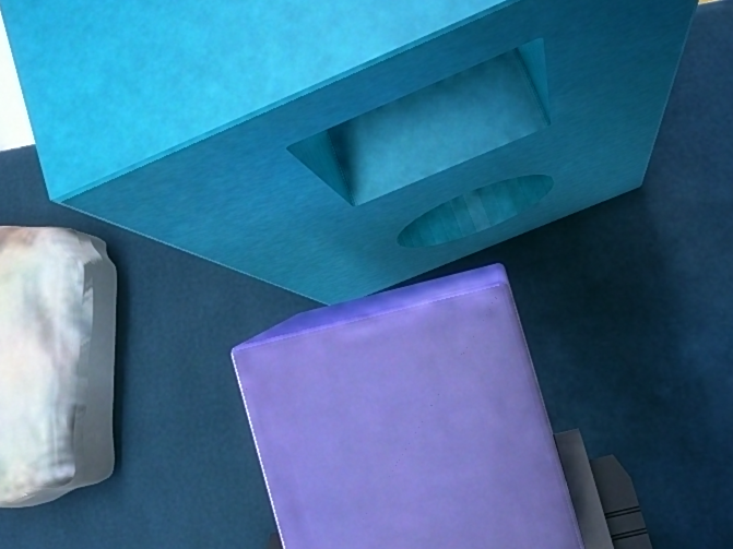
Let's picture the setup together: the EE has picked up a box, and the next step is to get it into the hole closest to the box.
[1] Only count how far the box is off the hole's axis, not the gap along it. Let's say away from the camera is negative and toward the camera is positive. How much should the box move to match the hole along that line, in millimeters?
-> -2.9 mm
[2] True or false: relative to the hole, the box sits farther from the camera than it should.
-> False
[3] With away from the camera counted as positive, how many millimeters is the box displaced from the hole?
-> -2.9 mm
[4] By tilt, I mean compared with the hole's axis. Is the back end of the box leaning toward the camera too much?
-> No
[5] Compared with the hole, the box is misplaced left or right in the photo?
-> Left
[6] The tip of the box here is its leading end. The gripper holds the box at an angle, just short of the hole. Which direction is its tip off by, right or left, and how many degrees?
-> Right, 5 degrees
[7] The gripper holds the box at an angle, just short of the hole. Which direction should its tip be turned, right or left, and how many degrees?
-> Left, 5 degrees
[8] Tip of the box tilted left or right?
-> Right
